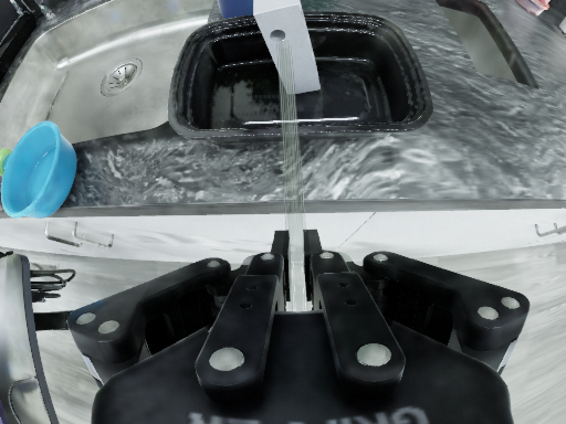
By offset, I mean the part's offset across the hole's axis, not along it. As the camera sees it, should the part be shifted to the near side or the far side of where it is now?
the far side
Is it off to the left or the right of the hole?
right
